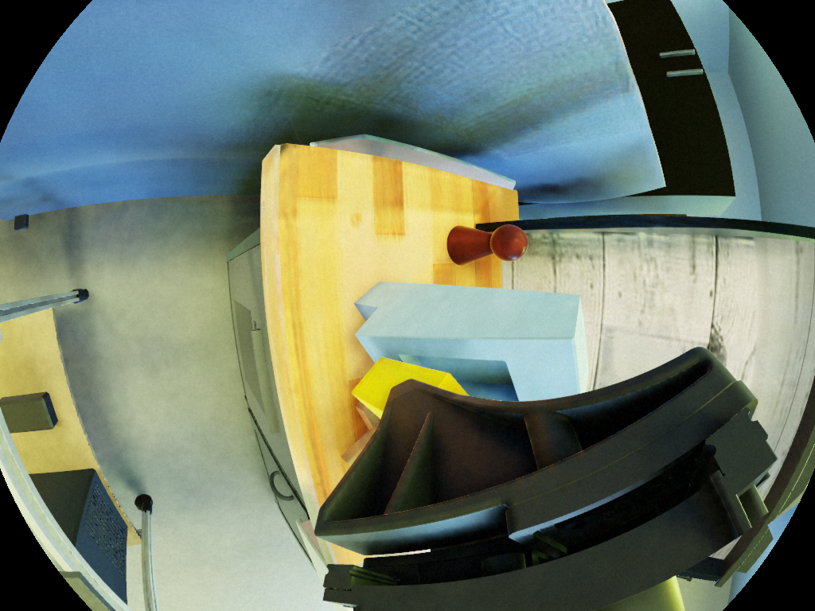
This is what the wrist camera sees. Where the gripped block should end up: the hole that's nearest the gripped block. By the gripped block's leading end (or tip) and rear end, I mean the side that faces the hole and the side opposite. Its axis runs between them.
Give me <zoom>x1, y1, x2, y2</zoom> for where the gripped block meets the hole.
<zoom>340, 280, 590, 530</zoom>
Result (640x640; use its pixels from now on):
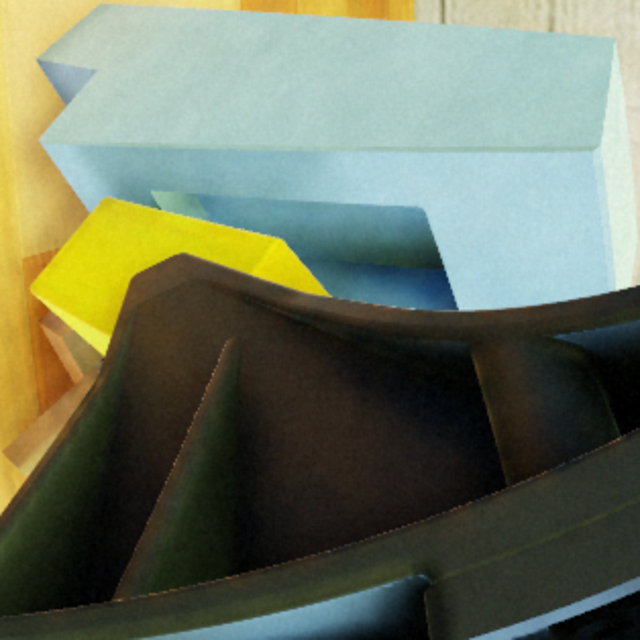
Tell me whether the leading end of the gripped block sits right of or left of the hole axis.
Left
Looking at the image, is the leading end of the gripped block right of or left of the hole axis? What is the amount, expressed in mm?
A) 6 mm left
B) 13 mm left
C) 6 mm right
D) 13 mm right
B
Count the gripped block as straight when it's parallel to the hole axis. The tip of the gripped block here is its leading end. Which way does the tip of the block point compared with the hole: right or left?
Right
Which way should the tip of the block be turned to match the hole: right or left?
Left
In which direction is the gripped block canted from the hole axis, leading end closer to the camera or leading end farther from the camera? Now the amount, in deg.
Closer, 12.3°
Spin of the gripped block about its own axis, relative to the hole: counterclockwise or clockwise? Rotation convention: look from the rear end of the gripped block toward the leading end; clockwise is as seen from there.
Counterclockwise
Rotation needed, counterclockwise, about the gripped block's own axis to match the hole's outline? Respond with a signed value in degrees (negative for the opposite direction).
-9.4
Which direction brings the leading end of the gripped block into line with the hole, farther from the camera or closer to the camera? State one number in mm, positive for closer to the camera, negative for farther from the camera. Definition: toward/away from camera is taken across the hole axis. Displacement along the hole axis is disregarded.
+4
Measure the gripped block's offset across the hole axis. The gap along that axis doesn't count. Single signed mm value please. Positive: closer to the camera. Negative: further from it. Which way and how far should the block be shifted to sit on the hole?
4
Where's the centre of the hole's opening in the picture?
(298, 251)
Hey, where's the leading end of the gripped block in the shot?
(220, 256)
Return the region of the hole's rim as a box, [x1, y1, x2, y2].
[148, 190, 460, 313]
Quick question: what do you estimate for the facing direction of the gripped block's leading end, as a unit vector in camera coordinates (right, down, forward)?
[0.59, -0.69, 0.41]
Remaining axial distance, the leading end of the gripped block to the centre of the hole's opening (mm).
7 mm
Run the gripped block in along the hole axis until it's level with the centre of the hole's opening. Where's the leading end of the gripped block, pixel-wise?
(236, 229)
